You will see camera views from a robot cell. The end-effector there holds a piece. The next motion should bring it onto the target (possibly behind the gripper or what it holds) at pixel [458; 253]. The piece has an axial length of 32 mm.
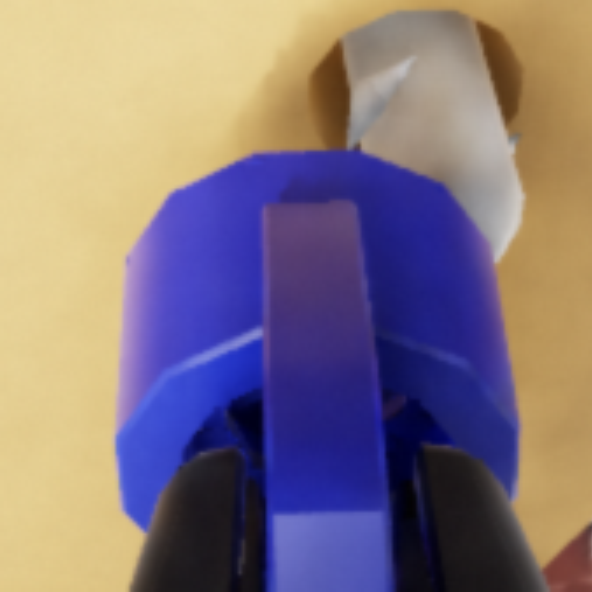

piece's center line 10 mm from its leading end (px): x=316, y=433
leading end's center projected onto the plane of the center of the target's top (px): x=305, y=249

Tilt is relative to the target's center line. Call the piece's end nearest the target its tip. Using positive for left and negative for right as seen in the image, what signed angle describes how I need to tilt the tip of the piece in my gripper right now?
4°

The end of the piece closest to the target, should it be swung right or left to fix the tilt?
It should be swung left.
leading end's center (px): x=309, y=279

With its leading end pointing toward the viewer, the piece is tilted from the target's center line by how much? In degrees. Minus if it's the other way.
-1
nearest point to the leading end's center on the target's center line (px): x=465, y=283

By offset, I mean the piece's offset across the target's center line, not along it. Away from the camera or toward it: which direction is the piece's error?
Toward the camera.

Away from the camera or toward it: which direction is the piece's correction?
Away from the camera.
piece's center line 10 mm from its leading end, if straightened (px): x=330, y=433
